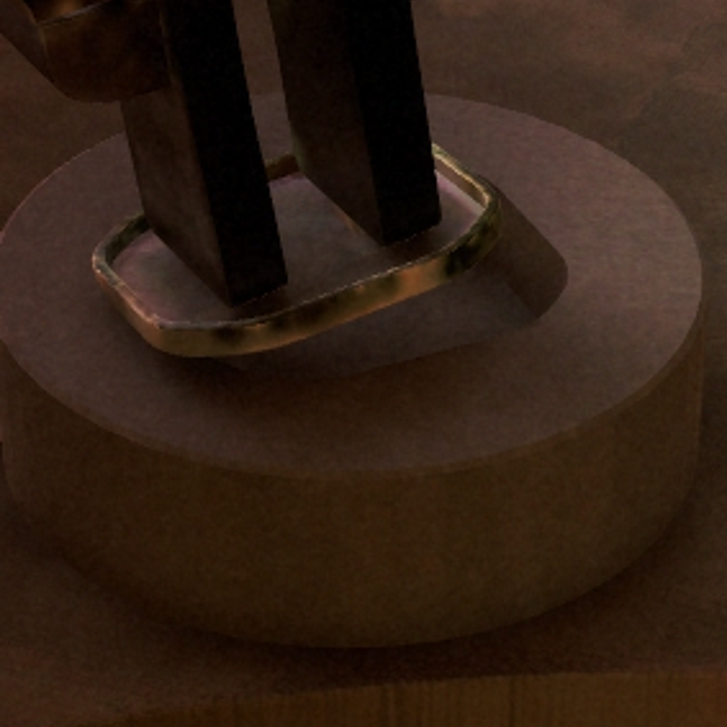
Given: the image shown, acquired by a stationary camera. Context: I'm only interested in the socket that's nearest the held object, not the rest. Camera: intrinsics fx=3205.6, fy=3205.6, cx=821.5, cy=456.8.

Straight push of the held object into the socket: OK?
No. Swing the held object's back end 11° right and 6° to the near side, pivoting on its bottom. Shift the held object 5.5 mm right and 6.4 mm to the far side. Then push it straight in.
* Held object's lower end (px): (301, 255)
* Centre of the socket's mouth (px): (353, 262)
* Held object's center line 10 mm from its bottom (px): (280, 172)
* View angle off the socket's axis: 57°
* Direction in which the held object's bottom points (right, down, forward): [0.14, 0.84, 0.52]
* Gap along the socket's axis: 5.0 mm
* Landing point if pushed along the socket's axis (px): (302, 295)
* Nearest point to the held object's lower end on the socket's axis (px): (353, 223)
